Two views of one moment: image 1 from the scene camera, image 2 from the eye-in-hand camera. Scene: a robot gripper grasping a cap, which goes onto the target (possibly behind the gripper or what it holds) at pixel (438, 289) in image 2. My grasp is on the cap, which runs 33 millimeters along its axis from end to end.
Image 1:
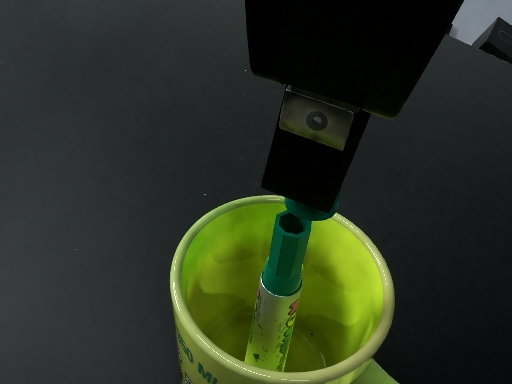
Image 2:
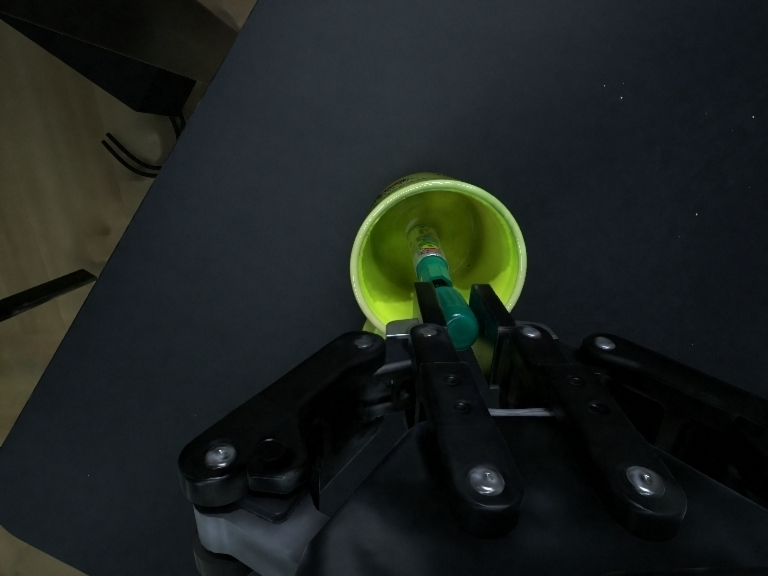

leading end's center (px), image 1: (311, 203)
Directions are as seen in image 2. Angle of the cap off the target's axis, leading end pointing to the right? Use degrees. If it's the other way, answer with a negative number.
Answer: -3.9
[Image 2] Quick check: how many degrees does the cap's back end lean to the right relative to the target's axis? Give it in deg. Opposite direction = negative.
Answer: 3.9
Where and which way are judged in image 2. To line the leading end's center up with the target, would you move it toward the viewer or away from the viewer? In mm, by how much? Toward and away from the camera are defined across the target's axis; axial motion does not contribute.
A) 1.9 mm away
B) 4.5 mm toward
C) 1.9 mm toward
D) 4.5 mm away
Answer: B
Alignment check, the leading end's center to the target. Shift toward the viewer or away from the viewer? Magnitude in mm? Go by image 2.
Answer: 4.5 mm toward
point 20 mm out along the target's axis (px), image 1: (302, 177)
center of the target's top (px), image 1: (293, 223)
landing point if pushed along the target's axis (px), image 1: (306, 224)
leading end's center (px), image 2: (443, 307)
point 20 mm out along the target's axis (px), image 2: (443, 305)
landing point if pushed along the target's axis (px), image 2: (441, 299)
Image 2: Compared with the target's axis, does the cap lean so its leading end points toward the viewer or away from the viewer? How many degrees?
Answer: 3.3 deg away
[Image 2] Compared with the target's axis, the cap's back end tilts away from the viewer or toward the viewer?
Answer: toward
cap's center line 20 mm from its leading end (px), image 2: (452, 321)
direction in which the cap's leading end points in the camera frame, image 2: [-0.03, -0.22, 0.97]
